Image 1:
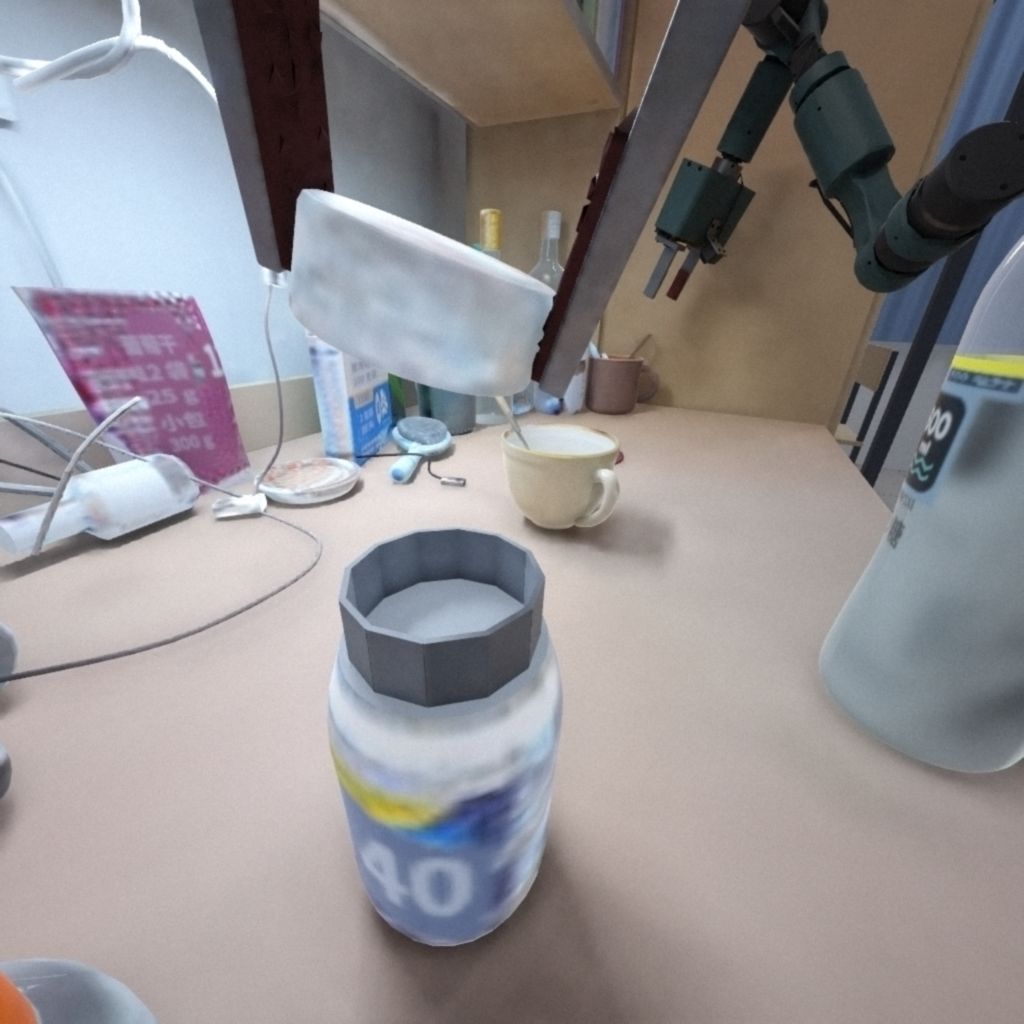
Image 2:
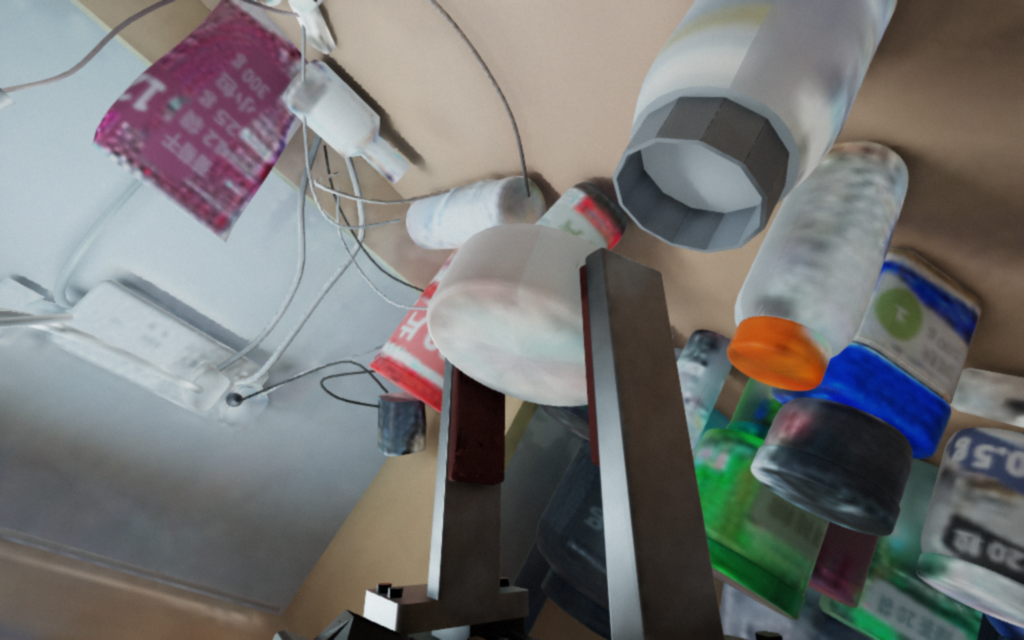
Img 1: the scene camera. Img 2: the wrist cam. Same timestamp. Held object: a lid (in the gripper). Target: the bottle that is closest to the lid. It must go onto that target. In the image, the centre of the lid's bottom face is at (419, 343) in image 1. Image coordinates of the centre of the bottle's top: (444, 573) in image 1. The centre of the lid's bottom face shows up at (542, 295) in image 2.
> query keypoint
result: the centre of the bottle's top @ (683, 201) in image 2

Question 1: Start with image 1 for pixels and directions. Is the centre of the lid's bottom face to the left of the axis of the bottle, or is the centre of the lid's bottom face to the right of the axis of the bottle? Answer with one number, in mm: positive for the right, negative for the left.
-3
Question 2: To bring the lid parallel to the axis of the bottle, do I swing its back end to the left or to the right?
left
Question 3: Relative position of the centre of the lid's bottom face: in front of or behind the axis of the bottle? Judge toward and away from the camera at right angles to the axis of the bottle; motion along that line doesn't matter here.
behind
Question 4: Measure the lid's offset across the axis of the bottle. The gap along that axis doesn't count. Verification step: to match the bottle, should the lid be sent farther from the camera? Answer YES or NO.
NO
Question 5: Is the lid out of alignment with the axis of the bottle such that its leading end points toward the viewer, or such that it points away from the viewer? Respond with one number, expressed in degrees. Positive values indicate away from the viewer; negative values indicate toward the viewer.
11
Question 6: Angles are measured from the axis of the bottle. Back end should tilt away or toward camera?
away
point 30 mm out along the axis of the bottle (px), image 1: (439, 445)
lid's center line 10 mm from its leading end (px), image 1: (431, 296)
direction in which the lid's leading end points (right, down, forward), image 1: [-0.36, 0.78, 0.51]
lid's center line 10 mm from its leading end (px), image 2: (532, 324)
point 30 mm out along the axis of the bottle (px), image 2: (638, 281)
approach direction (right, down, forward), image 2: [0.52, -0.81, 0.29]
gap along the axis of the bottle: 47 mm
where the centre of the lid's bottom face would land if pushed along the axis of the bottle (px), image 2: (620, 172)
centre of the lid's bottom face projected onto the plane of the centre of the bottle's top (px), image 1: (429, 531)
